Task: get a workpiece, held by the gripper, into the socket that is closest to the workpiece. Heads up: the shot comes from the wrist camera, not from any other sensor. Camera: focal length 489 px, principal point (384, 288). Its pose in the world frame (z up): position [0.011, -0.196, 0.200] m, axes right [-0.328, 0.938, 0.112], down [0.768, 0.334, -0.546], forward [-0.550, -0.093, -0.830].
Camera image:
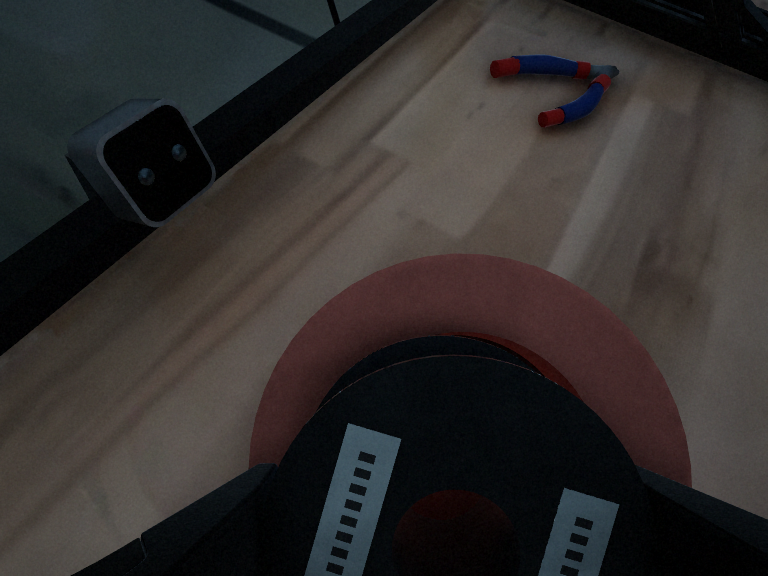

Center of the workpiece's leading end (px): (440, 474)
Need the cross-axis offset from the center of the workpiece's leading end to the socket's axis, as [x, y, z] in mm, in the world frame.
[-2.2, 6.2, 1.1]
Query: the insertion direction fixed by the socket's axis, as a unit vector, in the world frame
[-0.46, 0.00, -0.89]
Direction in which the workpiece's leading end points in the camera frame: [0.04, -0.01, 1.00]
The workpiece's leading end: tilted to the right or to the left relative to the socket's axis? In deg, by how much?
Left, 1°
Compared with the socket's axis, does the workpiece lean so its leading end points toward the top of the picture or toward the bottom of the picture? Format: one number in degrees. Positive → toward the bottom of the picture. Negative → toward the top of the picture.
-8
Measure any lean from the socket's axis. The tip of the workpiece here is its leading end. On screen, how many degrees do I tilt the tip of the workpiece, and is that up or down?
8°, down
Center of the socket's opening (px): (465, 469)
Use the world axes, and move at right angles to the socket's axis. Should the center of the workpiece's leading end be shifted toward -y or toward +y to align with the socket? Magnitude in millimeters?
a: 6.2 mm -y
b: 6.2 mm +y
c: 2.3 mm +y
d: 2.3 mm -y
b
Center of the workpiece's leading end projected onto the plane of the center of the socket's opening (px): (439, 470)
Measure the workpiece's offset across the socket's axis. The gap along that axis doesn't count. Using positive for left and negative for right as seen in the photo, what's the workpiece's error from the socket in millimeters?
+6.7 mm
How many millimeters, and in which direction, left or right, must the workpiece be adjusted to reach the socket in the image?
6.7 mm, right
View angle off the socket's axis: 14°
